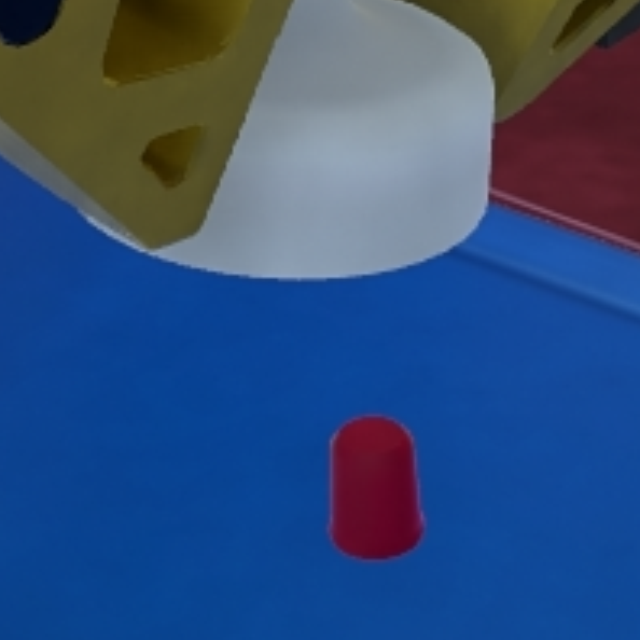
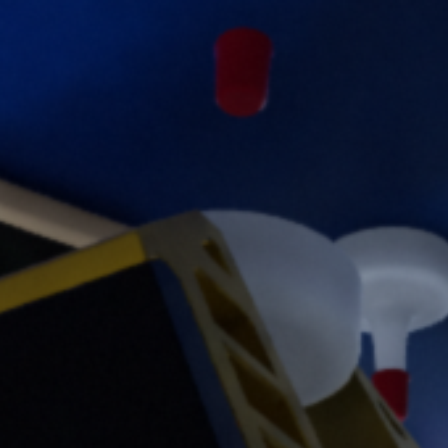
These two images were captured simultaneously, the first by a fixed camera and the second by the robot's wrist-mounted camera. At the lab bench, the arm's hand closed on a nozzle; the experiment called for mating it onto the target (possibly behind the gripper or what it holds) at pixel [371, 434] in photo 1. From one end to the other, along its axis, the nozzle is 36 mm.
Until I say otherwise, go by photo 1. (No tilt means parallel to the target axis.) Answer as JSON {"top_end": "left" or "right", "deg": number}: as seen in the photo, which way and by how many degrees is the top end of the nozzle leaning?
{"top_end": "right", "deg": 5}
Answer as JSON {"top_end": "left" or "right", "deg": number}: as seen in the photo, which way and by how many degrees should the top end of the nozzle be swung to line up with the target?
{"top_end": "left", "deg": 5}
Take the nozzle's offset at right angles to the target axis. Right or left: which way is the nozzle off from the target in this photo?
It's off to the left.
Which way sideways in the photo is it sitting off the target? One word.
left
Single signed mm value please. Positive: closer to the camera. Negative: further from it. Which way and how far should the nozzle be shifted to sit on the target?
-2.1
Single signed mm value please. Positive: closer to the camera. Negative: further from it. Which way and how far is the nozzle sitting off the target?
2.1
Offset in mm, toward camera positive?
2.1 mm
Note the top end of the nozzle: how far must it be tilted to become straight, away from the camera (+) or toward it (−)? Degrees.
-4°
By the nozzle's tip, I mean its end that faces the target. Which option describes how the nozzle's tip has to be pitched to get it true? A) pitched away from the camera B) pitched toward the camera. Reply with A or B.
A
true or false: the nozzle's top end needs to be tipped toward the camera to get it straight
true
